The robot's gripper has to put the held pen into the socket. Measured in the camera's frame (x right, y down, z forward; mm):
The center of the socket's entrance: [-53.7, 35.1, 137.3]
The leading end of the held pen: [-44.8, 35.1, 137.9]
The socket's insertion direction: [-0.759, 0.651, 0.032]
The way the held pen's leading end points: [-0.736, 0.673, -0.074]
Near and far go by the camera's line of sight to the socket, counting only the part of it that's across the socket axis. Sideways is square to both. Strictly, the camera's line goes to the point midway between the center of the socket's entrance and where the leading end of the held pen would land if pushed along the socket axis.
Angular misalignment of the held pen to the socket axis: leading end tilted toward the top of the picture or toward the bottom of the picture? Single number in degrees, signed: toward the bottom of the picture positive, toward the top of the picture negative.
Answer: 2

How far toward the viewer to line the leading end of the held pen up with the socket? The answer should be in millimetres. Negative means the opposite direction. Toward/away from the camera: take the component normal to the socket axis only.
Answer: 1

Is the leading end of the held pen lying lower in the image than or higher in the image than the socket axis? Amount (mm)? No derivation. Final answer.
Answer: lower, 6 mm

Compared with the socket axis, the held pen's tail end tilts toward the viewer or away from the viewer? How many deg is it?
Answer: away, 6°
